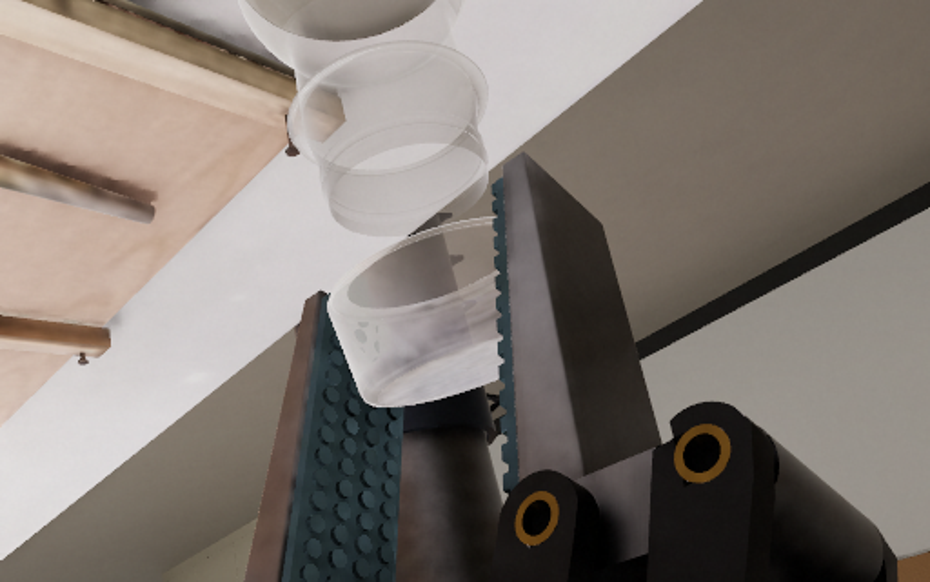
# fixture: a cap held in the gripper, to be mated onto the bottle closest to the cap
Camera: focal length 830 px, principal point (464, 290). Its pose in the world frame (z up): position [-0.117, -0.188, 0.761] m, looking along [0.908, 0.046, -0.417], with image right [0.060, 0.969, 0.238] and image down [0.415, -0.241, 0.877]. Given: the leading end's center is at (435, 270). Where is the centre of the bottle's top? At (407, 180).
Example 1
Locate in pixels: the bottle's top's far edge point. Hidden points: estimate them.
(417, 222)
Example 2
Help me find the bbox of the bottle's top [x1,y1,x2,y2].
[324, 127, 488, 226]
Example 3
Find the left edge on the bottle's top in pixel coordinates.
(324, 201)
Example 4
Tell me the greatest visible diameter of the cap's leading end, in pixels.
228 px
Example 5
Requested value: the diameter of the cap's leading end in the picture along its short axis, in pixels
75 px
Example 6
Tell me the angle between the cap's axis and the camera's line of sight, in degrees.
71 degrees
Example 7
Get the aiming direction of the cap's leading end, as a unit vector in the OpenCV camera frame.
[-0.32, -0.90, 0.29]
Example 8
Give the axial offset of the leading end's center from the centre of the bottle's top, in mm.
20.8 mm
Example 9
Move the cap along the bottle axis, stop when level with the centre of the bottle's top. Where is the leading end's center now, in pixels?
(411, 178)
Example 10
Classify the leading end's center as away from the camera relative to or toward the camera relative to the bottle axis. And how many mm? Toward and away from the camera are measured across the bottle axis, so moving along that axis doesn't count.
Toward, 0.3 mm
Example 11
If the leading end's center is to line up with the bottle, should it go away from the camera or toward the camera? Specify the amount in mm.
Away, 0.3 mm
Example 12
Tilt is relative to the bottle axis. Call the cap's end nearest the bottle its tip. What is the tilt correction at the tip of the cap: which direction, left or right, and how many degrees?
Right, 5°
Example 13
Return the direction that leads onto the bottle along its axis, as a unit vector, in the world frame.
[0.00, 0.00, -1.00]
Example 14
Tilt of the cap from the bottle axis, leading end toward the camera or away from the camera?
Toward
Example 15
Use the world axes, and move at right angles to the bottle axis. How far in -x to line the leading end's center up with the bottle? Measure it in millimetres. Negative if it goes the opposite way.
-0.4
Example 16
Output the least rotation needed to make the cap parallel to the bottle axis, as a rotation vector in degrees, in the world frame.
[5, -7, 0]
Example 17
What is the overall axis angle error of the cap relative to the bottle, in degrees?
9 degrees
